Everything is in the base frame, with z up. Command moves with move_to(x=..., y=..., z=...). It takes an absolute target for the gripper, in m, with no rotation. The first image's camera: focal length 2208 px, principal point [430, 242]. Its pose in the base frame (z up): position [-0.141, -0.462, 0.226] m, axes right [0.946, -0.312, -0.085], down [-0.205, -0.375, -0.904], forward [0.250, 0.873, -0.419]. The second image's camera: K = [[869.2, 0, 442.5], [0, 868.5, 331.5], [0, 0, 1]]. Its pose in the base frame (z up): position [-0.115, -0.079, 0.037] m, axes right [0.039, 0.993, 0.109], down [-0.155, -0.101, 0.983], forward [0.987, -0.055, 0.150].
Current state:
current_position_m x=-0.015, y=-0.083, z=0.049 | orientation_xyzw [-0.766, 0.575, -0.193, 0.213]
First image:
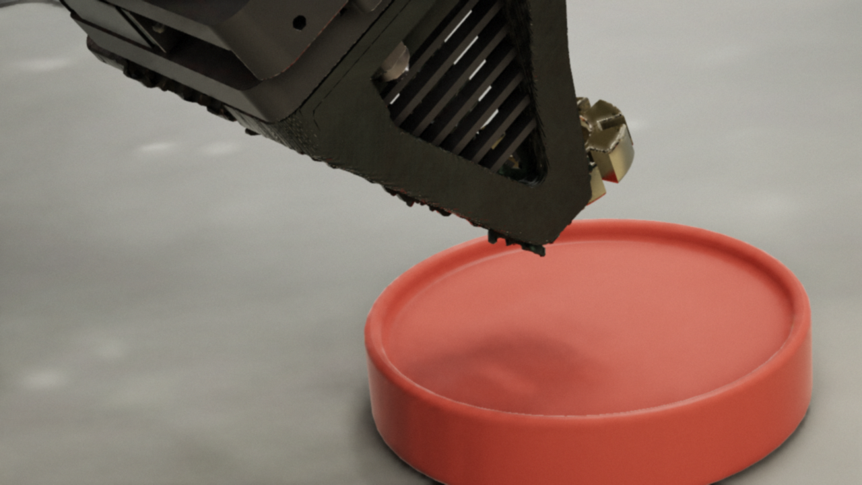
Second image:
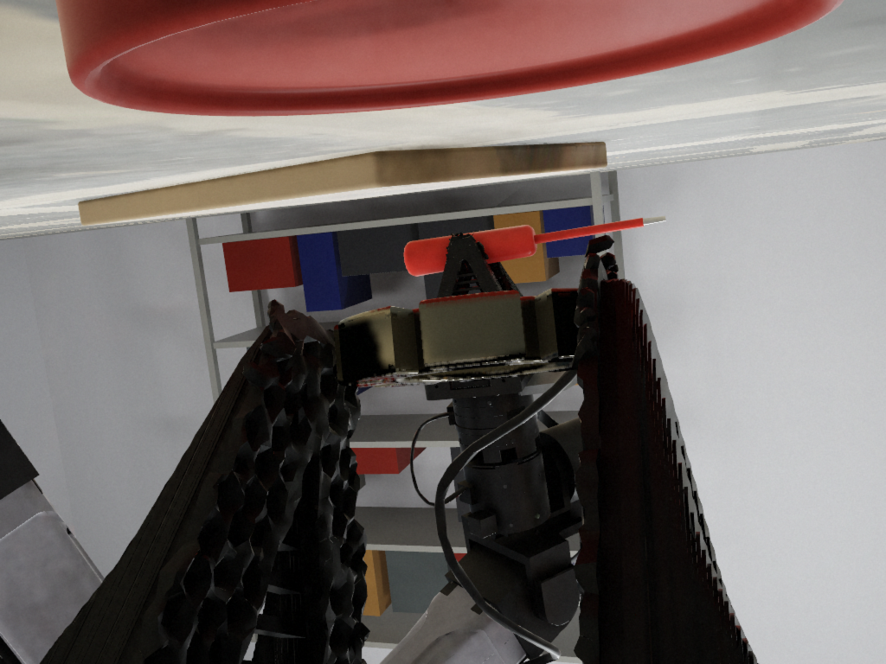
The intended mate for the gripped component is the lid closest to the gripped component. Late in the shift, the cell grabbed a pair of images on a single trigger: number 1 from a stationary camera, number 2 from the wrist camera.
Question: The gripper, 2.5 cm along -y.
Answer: move_to(x=-0.015, y=-0.108, z=0.049)
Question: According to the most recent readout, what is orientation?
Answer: [-0.766, 0.575, -0.193, 0.213]
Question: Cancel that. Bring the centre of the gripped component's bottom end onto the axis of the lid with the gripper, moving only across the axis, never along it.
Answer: move_to(x=-0.009, y=-0.083, z=0.049)
